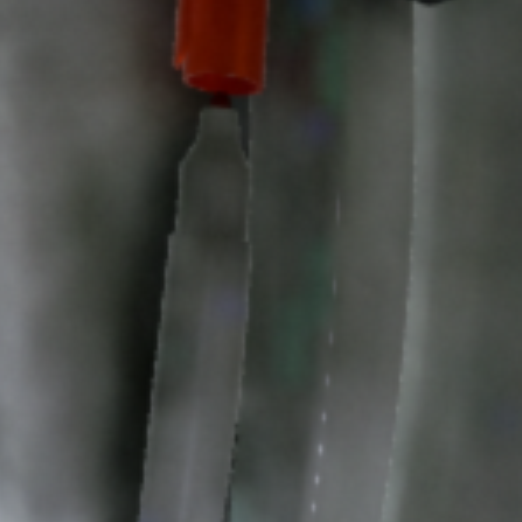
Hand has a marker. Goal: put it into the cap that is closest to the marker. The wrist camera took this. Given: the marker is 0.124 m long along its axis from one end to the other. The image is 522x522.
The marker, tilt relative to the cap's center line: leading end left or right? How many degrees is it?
left, 1.3°
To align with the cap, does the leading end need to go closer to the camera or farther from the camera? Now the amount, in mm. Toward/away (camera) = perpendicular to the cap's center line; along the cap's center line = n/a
Can't tell exactly from this view: probably between 4.0 mm closer and 8.0 mm farther. A closer look or another angle would help.
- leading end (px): (221, 91)
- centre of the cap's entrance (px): (223, 84)
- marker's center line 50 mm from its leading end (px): (201, 339)
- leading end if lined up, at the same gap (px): (222, 94)
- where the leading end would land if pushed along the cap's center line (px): (221, 81)
